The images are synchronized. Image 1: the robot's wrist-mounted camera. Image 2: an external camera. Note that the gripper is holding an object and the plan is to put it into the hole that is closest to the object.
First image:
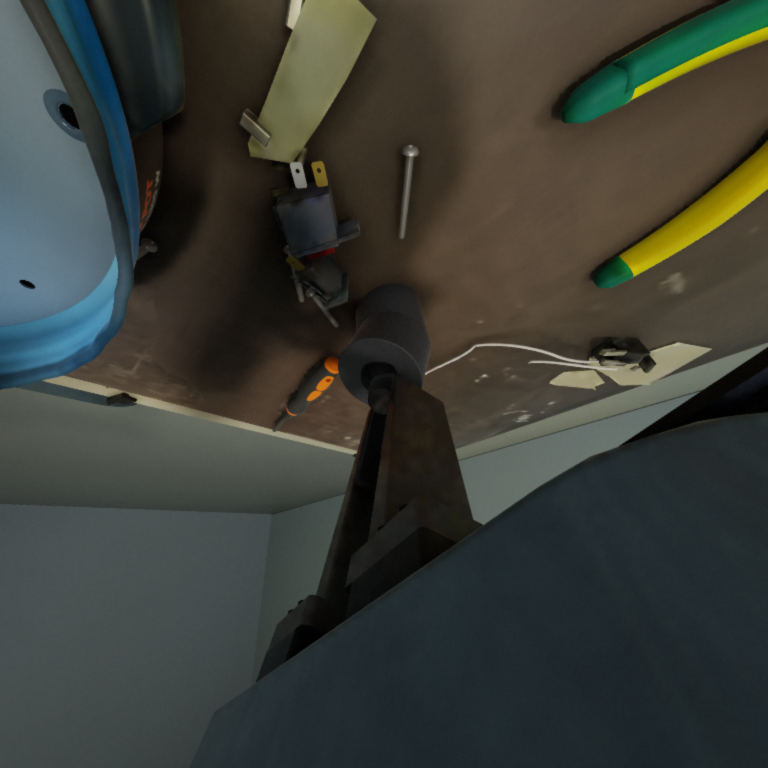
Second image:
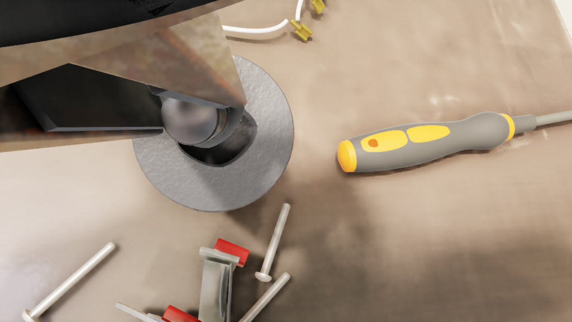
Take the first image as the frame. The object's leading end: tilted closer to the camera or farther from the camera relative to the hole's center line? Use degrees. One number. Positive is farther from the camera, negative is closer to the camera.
16.6
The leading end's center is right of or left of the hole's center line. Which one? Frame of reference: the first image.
right
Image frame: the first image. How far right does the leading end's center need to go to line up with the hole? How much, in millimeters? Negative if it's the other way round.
-7.1
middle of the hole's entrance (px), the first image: (378, 377)
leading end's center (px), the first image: (386, 390)
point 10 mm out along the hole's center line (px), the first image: (373, 388)
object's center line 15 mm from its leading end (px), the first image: (382, 402)
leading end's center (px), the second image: (202, 112)
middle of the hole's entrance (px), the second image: (216, 132)
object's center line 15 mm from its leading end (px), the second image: (188, 116)
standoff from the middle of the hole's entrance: 8.0 mm
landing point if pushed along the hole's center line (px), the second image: (202, 114)
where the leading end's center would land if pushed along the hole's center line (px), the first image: (390, 381)
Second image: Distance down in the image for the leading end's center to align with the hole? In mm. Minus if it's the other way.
5.8
